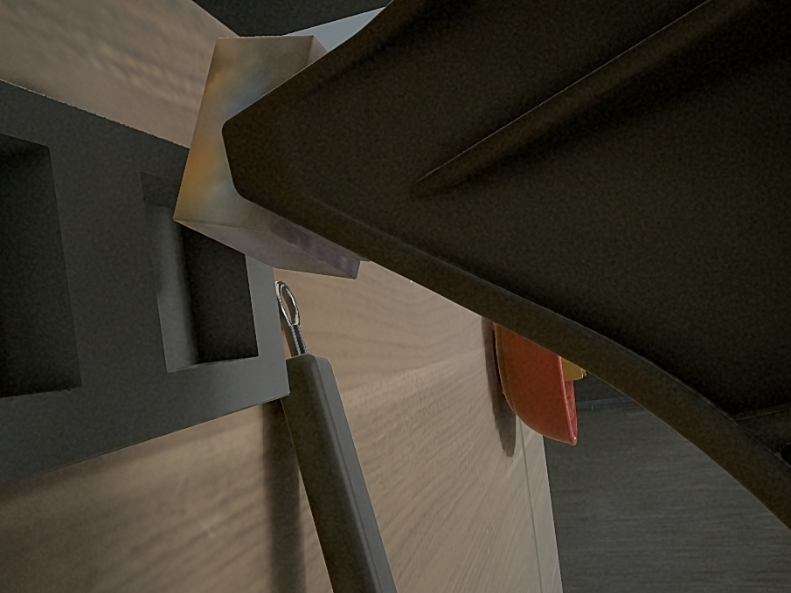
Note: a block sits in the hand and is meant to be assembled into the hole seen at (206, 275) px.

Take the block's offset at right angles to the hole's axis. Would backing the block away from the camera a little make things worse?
Yes
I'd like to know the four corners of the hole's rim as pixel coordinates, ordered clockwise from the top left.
[139, 171], [237, 197], [258, 356], [167, 372]
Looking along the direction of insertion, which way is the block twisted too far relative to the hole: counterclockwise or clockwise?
clockwise
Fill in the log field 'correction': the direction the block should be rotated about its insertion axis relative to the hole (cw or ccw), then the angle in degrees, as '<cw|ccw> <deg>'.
ccw 13
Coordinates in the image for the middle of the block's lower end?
[247, 163]
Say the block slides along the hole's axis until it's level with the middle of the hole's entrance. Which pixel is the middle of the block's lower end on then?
[197, 174]
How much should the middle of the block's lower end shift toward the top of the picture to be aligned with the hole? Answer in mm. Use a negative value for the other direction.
-18
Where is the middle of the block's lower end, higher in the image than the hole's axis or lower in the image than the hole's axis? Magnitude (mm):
18 mm higher
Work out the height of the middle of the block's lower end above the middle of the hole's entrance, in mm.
11
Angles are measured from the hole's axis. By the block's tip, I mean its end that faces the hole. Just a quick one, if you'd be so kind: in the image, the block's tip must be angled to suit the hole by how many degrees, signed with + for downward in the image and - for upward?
+14°
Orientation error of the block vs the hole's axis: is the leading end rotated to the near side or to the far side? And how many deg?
12° to the far side
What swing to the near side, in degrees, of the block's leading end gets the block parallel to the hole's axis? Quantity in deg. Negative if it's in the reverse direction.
12
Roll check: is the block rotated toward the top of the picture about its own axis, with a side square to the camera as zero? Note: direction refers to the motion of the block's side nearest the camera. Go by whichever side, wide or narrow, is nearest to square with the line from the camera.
yes
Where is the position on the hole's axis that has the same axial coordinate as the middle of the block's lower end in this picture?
[257, 266]
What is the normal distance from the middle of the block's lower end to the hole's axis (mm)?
19
